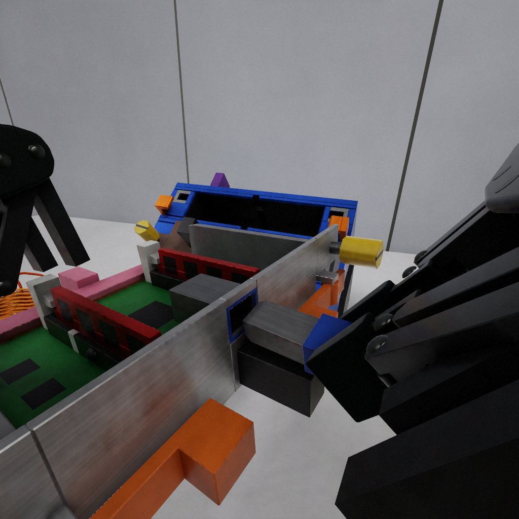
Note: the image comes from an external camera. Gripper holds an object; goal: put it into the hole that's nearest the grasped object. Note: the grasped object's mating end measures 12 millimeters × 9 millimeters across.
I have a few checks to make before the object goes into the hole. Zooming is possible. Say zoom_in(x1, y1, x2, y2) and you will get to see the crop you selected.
zoom_in(180, 240, 330, 390)
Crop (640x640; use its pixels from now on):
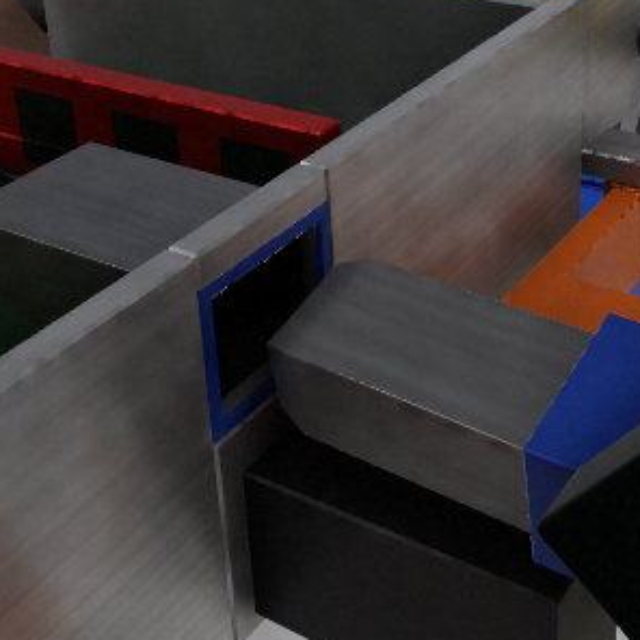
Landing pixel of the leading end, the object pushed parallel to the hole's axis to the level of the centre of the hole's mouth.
[275, 322]
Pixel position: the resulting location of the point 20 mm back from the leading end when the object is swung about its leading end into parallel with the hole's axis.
[533, 409]
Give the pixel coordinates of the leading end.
[308, 333]
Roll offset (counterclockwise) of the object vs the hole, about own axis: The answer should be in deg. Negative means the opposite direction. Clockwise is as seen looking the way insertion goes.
13
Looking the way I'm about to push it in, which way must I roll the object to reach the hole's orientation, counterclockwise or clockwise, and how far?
Clockwise, 13°.
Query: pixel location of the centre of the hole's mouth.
[274, 318]
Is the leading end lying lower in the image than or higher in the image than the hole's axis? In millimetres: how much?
0 mm
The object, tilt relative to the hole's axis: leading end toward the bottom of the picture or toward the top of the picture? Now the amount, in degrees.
up, 2°
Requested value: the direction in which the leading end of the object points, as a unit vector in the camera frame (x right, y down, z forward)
[-0.82, -0.21, 0.53]
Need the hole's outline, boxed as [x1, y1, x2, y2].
[217, 229, 323, 413]
